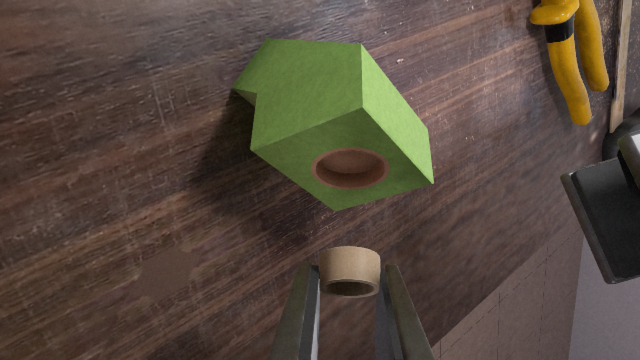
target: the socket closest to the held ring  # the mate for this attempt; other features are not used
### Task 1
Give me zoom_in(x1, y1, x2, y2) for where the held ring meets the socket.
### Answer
zoom_in(240, 140, 440, 340)
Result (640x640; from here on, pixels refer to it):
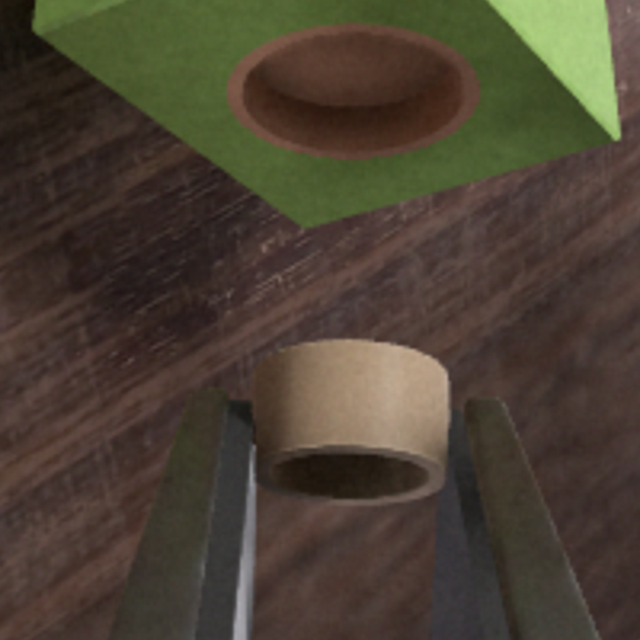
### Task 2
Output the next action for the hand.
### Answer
It's lined up and straight, so slide it straight in.
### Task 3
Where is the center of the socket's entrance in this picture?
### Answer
[352, 96]
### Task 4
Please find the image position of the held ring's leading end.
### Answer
[350, 375]
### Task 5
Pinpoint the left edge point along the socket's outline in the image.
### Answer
[241, 97]
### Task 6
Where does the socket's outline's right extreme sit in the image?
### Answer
[464, 95]
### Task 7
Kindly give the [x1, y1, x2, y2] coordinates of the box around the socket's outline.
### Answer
[241, 33, 463, 151]
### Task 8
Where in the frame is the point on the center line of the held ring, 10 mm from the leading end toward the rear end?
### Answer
[349, 468]
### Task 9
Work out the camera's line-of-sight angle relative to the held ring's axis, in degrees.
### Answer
70
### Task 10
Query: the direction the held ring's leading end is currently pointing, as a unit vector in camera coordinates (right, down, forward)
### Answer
[0.04, -0.87, 0.49]
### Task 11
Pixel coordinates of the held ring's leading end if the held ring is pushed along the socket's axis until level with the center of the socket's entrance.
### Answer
[348, 103]
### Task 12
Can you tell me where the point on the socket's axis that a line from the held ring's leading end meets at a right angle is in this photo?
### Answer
[354, 369]
